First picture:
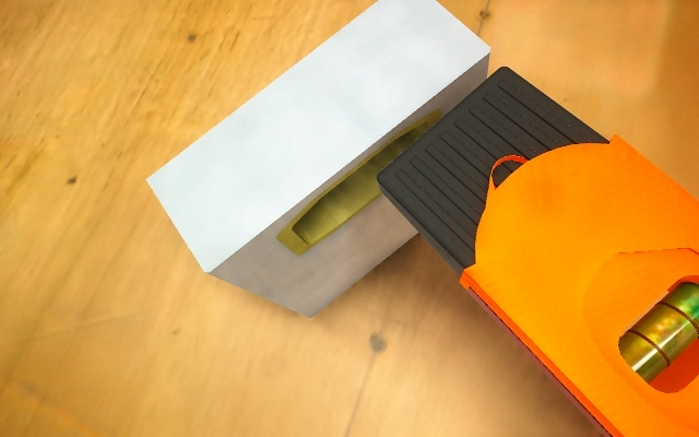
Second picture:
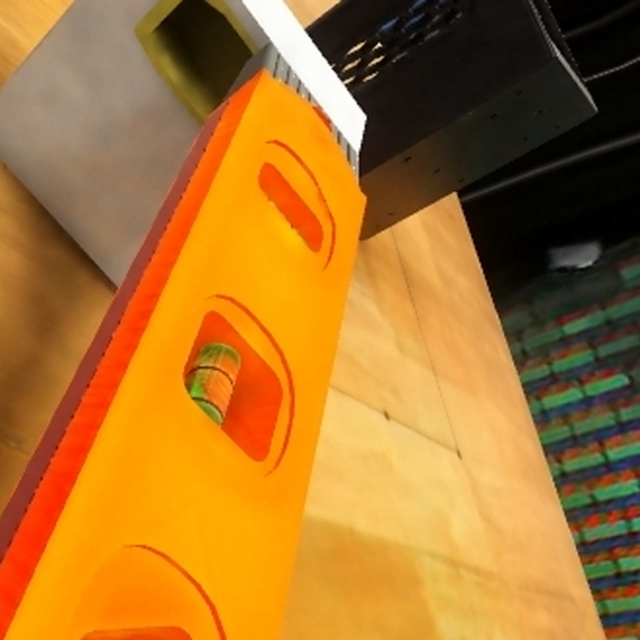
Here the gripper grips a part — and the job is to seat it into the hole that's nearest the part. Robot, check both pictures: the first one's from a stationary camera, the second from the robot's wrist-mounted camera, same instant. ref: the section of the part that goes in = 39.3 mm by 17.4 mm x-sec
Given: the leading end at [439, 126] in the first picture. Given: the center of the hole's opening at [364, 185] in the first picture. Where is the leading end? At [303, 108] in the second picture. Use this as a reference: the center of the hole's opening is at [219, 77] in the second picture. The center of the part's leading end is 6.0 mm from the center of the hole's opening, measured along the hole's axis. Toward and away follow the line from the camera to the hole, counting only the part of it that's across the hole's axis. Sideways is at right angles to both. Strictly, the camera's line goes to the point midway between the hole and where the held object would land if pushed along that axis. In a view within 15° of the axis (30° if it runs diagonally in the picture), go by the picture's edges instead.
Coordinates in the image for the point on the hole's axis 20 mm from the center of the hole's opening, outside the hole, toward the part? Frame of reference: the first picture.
[413, 242]
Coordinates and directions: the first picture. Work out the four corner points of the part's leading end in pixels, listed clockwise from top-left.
[372, 175], [504, 61], [499, 81], [377, 188]
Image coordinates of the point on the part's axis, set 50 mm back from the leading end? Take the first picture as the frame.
[612, 289]
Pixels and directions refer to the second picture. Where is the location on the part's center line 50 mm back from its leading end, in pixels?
[270, 201]
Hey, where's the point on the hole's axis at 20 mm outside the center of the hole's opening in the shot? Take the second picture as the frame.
[204, 102]
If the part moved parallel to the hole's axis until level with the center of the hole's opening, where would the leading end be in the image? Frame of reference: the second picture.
[306, 100]
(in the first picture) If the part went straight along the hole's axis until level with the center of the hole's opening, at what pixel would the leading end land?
[422, 109]
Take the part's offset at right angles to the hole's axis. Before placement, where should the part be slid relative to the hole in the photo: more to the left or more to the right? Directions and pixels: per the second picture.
It should be slid more to the left.
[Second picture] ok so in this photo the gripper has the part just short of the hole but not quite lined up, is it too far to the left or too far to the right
too far to the right
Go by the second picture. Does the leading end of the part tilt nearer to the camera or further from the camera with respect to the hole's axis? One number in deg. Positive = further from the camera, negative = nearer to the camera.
-4
